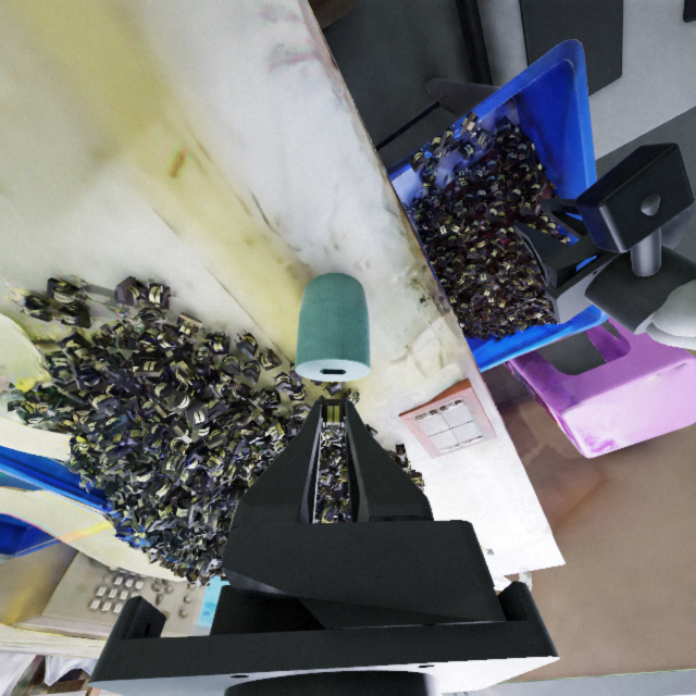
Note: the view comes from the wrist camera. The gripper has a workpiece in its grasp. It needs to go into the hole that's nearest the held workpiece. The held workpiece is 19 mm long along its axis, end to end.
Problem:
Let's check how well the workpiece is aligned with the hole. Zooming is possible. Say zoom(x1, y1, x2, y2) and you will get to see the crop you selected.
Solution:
zoom(280, 350, 390, 460)
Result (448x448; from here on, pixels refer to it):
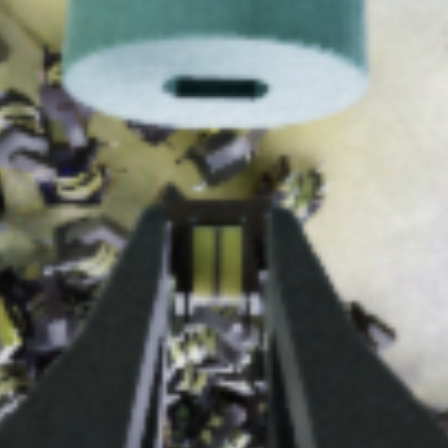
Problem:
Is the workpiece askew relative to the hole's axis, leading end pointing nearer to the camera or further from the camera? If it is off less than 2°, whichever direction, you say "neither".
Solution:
further
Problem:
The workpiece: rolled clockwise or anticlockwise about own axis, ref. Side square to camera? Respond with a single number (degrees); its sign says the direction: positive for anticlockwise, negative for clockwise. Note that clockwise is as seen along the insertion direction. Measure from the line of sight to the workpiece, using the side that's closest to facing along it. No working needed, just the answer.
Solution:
0
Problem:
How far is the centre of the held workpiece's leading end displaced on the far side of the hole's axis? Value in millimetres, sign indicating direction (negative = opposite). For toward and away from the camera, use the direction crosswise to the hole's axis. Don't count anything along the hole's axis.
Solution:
2
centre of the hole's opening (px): [215, 88]
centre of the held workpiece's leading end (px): [218, 203]
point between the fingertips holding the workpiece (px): [217, 234]
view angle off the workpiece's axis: 70°
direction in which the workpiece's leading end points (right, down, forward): [-0.01, -0.86, 0.50]
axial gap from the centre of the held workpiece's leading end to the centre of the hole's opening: 16 mm
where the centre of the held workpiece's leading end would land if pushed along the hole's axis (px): [220, 92]
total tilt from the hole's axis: 8°
